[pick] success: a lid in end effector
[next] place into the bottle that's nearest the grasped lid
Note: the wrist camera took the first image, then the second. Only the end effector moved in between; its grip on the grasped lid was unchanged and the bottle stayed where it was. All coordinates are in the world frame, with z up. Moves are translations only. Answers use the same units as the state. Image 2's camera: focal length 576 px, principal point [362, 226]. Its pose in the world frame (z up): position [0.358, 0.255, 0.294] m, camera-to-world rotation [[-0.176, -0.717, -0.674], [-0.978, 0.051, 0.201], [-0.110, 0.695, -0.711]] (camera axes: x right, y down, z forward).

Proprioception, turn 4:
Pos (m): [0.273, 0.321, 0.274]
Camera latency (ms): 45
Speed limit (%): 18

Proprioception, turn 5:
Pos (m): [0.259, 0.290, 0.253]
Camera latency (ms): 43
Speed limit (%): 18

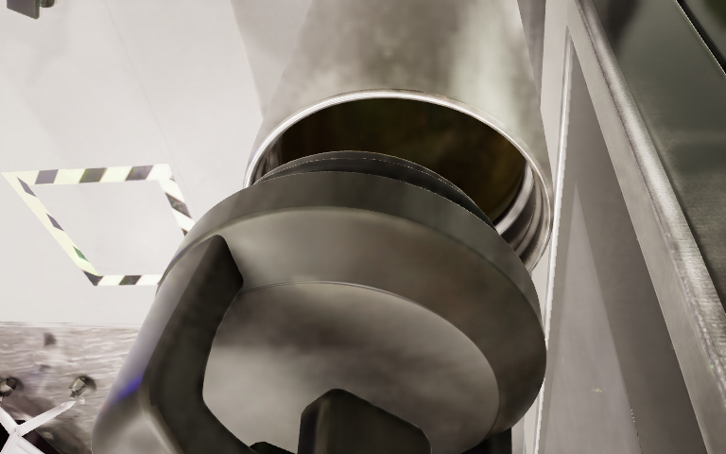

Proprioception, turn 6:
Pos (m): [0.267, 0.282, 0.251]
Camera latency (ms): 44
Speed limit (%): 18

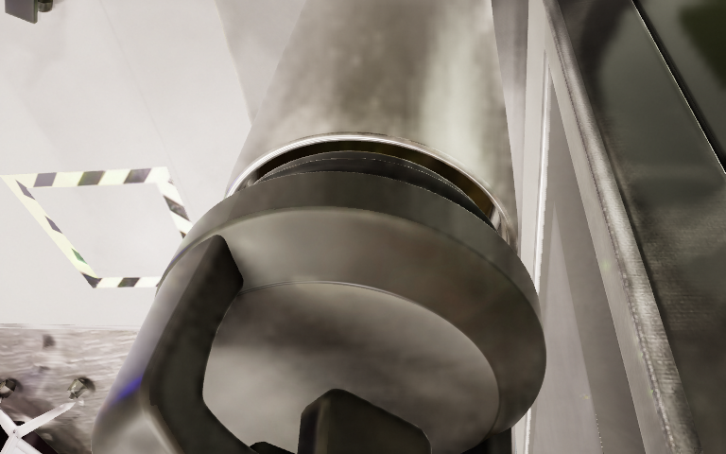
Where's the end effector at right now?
[0.267, 0.282, 0.251]

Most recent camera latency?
44 ms
